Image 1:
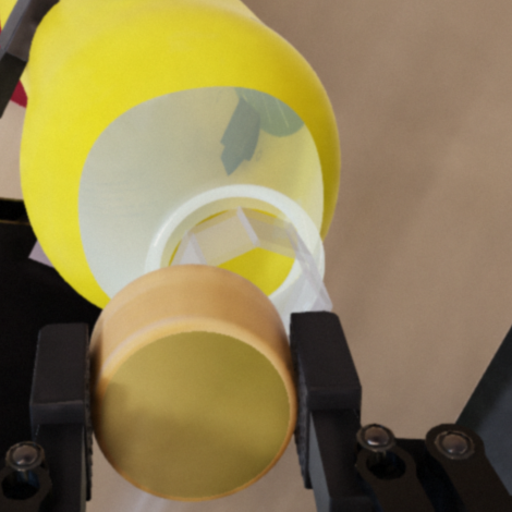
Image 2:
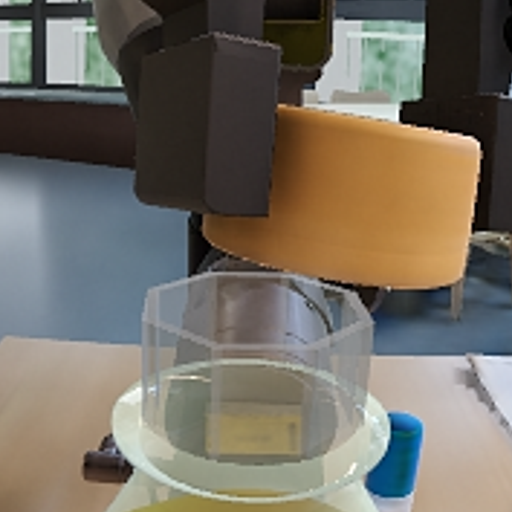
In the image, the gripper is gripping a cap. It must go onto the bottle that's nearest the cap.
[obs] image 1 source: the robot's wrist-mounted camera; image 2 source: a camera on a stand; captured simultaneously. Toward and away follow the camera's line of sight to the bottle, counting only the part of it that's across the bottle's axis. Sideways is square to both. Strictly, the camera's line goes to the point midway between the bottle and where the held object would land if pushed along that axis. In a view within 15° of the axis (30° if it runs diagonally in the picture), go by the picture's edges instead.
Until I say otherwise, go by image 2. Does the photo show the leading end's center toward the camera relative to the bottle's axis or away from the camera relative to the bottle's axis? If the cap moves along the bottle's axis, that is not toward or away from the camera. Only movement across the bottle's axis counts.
away
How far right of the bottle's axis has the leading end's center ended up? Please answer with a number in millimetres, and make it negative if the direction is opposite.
8.4
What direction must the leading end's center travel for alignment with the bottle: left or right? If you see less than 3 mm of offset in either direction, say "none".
left
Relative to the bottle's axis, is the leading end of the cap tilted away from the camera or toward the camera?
toward
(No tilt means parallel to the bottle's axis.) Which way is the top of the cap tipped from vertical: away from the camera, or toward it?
away
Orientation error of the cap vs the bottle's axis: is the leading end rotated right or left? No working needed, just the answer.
left
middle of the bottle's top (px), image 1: (256, 312)
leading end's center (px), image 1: (188, 352)
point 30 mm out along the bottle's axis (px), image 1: (311, 423)
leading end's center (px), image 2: (332, 252)
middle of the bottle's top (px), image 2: (255, 305)
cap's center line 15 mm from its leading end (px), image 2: (352, 128)
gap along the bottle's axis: 3.8 mm
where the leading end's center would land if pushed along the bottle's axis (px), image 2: (329, 283)
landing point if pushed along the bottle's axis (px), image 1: (183, 340)
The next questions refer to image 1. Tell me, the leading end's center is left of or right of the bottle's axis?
left
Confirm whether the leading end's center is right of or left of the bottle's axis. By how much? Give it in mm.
left, 12.5 mm
